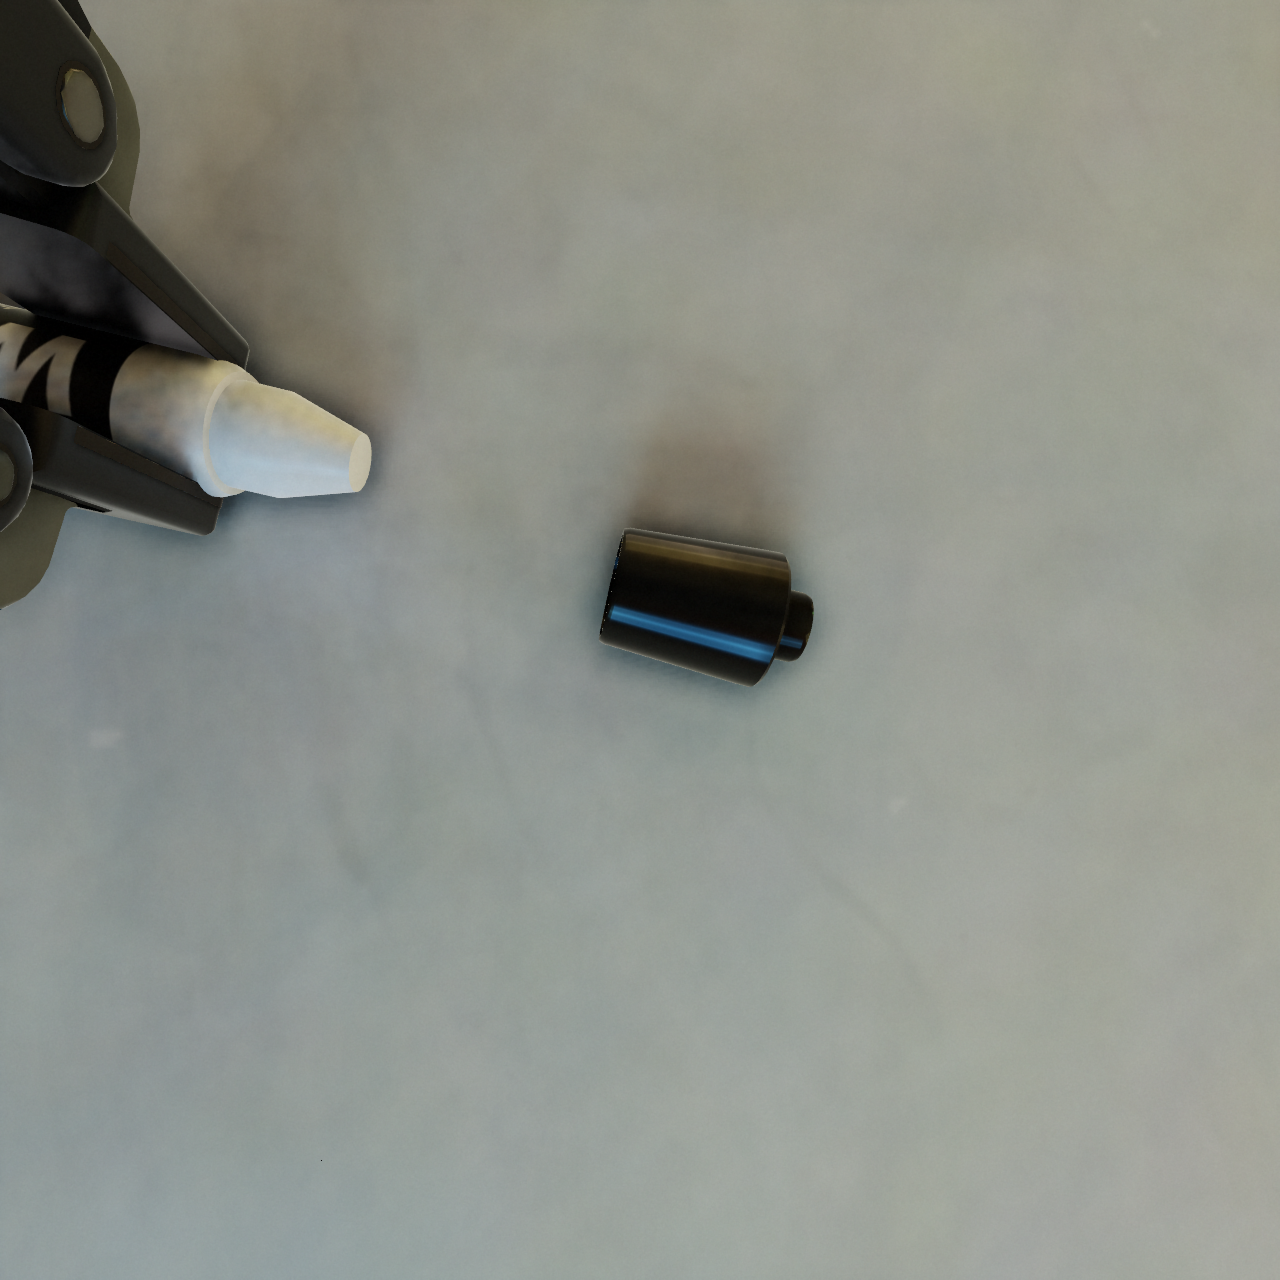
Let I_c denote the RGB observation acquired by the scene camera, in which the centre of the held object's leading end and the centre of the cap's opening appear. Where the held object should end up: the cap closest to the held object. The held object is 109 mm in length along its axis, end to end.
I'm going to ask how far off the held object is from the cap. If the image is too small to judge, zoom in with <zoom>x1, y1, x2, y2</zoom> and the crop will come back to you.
<zoom>130, 180, 870, 920</zoom>
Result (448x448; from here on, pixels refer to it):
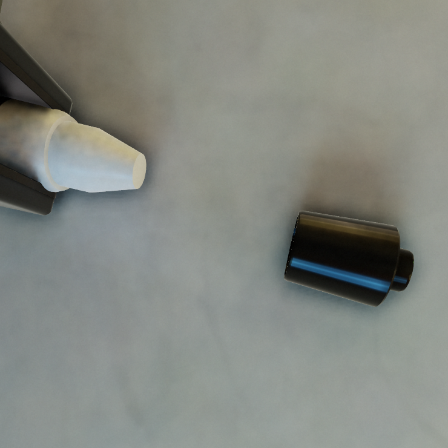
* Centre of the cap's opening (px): [291, 245]
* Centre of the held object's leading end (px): [139, 171]
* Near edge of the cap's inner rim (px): [292, 246]
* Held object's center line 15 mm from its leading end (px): [72, 155]
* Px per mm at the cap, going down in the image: 4.3
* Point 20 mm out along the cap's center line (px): [205, 225]
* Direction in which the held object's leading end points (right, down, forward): [0.97, 0.21, 0.10]
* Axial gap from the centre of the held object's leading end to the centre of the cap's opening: 37.5 mm
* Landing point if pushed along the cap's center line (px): [299, 209]
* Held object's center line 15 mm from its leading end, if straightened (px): [72, 155]
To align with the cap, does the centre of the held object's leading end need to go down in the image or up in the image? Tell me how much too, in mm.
8.4 mm down
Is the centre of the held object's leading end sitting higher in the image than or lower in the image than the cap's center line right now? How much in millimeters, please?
8.4 mm higher
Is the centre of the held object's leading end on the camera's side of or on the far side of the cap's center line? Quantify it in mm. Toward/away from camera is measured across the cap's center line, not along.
Can't tell exactly from this view: somewhere between 4.0 mm to the camera's side and 14.0 mm to the far side. A closer look or another angle would help.
